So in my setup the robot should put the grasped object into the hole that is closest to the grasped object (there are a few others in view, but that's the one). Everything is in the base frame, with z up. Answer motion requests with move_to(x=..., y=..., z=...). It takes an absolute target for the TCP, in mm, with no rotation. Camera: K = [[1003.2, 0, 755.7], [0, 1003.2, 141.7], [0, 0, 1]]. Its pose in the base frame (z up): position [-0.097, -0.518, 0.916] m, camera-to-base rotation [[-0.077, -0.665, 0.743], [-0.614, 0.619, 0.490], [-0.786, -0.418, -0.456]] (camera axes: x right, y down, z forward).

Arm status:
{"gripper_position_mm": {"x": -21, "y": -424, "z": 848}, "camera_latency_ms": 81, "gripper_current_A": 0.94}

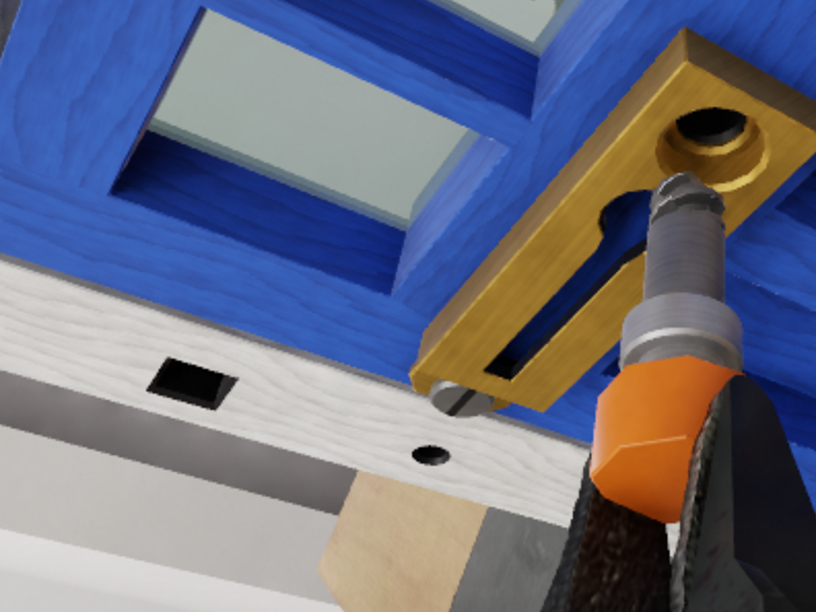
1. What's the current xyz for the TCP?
{"x": -21, "y": -424, "z": 848}
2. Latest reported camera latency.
81 ms
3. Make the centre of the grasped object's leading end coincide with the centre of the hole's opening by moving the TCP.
move_to(x=-15, y=-426, z=844)
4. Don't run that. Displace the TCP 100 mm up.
move_to(x=-21, y=-424, z=948)
